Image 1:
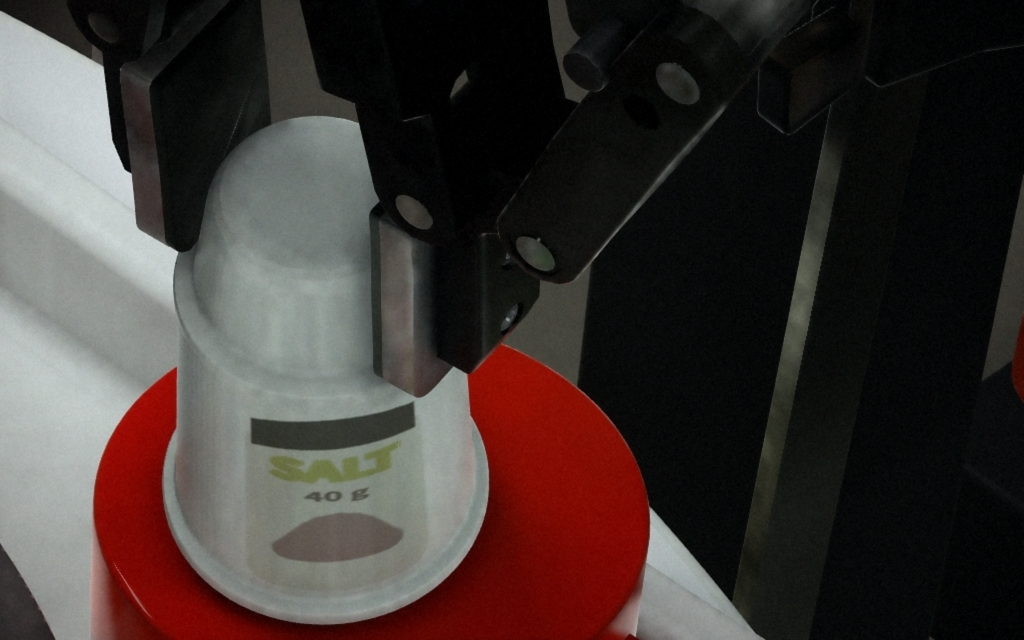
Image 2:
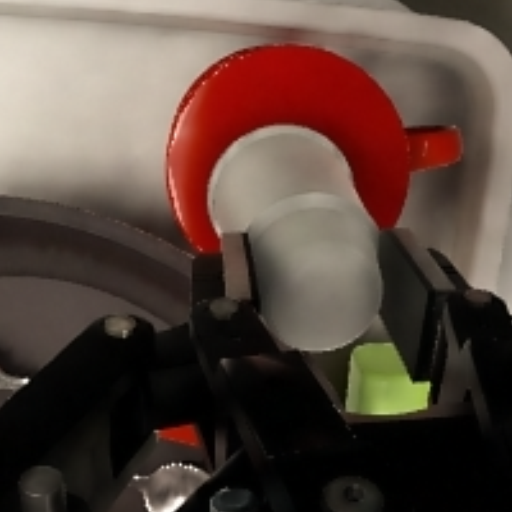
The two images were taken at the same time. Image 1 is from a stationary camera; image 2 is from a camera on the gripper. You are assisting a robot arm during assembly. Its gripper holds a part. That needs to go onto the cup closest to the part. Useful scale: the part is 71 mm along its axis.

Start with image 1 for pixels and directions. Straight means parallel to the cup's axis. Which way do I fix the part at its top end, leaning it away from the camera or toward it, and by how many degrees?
Away from the camera, 13°

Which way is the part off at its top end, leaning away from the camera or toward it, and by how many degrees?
Toward the camera, 13°

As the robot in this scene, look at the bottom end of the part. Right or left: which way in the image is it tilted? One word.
right

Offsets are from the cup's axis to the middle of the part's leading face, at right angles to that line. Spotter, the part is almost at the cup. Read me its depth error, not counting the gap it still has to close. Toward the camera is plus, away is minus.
+4.5 mm

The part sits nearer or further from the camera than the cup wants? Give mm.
Nearer, 4.5 mm.

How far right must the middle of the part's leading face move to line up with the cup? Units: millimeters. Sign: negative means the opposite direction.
+6.9

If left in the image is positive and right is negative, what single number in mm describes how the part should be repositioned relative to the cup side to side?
-6.9 mm
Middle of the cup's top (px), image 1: x=373, y=499
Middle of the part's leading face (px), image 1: x=326, y=486
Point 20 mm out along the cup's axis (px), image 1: x=380, y=399
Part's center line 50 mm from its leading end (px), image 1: x=318, y=283
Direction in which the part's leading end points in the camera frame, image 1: [-0.02, 0.57, 0.82]
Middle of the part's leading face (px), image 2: x=281, y=195
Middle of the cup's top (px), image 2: x=289, y=169
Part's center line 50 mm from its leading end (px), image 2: x=309, y=265
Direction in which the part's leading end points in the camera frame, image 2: [0.01, -0.31, 0.95]
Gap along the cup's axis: 6.5 mm
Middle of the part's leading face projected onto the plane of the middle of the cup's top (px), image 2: x=279, y=193
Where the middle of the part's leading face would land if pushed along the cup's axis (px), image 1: x=324, y=518
